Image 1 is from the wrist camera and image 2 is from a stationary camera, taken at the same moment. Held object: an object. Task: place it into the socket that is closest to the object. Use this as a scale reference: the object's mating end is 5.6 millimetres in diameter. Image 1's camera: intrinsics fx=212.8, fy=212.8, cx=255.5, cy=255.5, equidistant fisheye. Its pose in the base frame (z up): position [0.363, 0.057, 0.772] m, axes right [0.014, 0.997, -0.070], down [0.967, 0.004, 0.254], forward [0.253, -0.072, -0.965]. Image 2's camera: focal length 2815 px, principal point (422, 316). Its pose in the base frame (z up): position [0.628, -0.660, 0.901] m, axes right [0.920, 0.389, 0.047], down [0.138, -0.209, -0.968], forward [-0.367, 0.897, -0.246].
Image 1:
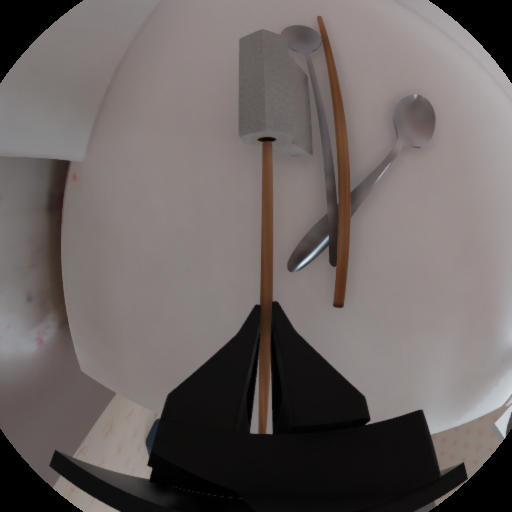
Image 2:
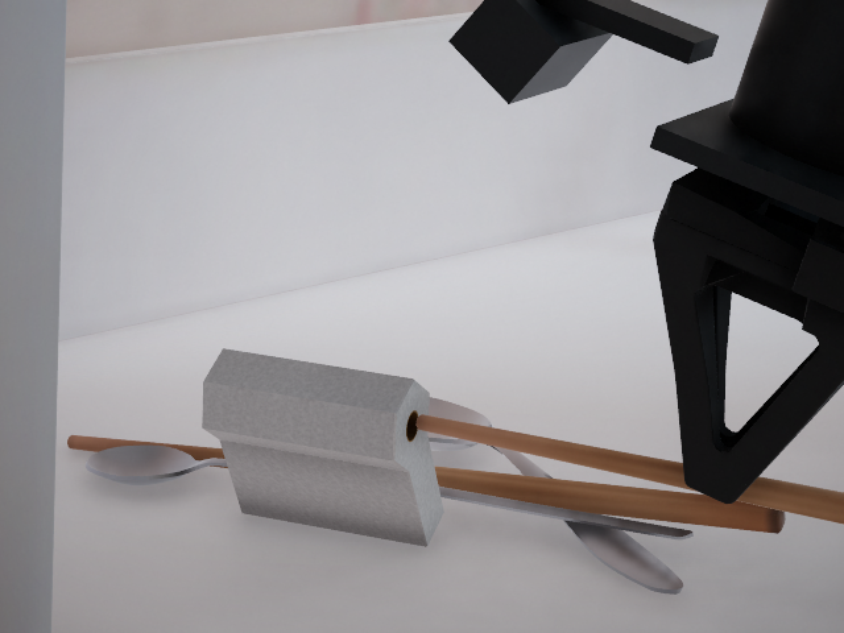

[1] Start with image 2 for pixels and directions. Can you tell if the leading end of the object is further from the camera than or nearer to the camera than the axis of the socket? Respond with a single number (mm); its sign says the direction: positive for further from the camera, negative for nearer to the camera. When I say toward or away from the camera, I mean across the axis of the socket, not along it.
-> 0
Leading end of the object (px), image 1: (267, 142)
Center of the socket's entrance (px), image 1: (266, 139)
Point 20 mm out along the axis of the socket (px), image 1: (267, 180)
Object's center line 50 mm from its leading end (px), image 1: (267, 246)
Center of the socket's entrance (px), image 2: (412, 426)
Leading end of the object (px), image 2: (418, 421)
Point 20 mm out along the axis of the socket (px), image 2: (477, 437)
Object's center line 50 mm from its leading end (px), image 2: (581, 454)
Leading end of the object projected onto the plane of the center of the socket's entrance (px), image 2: (413, 420)
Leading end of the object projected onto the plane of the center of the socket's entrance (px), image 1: (267, 138)
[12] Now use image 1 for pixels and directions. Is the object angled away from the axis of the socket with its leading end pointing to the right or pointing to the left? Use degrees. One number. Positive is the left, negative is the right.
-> -0.7
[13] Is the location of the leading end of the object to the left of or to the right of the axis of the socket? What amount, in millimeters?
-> 0 mm
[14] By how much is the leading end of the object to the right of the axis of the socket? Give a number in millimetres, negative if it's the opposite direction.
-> 0
